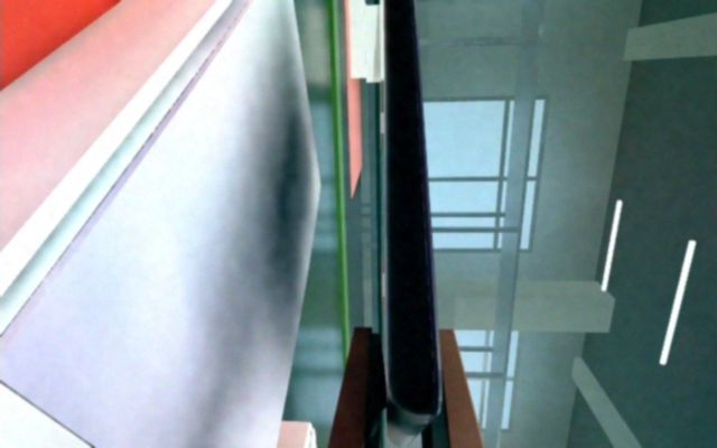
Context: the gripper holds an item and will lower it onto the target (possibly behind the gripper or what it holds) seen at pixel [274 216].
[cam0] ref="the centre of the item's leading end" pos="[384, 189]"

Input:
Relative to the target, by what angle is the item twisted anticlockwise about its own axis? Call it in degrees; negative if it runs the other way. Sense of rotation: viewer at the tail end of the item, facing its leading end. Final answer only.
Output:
15
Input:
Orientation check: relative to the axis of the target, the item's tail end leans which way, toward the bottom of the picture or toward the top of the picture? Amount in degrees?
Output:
0 deg
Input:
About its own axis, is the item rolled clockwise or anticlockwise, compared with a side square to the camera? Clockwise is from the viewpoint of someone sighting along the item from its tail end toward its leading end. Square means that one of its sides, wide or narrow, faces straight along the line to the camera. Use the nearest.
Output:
Clockwise
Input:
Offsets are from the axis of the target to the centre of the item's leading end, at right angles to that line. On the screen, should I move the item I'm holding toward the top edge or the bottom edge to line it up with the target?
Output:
bottom
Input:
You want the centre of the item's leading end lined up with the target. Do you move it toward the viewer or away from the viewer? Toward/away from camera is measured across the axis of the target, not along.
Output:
Toward
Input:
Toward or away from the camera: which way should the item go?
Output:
Toward the camera
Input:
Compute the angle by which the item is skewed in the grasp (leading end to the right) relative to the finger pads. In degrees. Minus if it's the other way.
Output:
-88
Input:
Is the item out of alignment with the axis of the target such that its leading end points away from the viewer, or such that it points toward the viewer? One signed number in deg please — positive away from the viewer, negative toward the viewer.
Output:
-1
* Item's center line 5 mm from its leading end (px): [398, 188]
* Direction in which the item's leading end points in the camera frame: [-1.00, 0.01, 0.06]
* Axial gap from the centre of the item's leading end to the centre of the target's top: 37 mm
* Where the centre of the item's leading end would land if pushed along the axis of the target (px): [283, 189]
